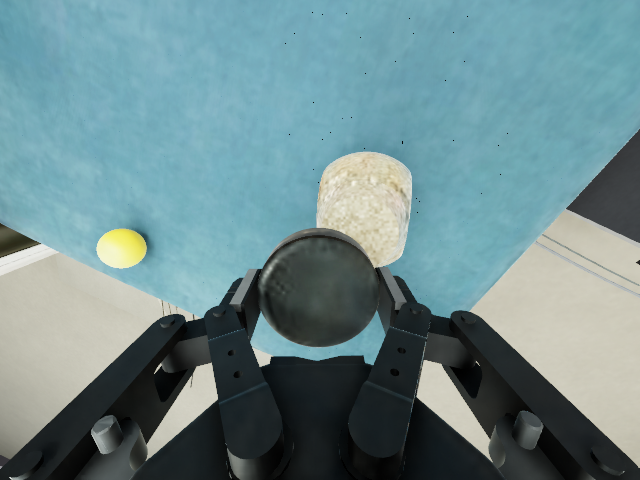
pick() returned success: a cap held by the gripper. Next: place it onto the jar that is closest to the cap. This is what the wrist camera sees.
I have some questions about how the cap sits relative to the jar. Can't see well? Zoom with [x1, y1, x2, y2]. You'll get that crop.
[270, 140, 470, 340]
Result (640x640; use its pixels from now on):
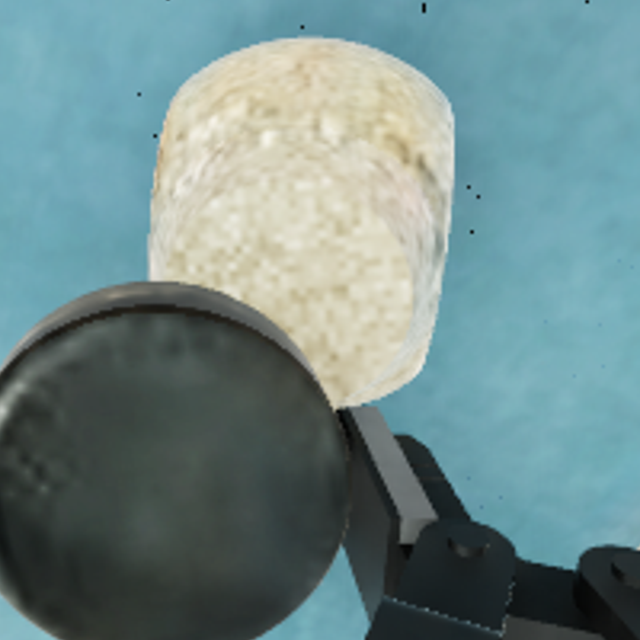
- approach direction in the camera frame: [0.21, -0.41, 0.89]

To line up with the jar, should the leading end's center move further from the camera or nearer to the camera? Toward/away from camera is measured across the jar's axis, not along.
nearer
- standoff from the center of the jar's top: 41 mm
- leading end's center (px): (156, 451)
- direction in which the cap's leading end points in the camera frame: [0.00, -0.28, 0.96]

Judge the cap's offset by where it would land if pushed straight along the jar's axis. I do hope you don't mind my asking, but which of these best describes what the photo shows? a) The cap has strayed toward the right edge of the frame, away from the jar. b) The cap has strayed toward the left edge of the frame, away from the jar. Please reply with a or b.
b

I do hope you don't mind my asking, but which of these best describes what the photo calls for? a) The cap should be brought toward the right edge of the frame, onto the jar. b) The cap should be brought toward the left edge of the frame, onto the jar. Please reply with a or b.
a
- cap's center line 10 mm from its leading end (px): (155, 475)

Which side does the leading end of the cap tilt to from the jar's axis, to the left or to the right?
left

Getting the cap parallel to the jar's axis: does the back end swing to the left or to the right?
left
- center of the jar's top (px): (284, 301)
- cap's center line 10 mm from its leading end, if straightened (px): (143, 482)

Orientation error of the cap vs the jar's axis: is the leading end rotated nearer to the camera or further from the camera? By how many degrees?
further, 11°
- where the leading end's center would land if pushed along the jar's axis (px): (194, 353)
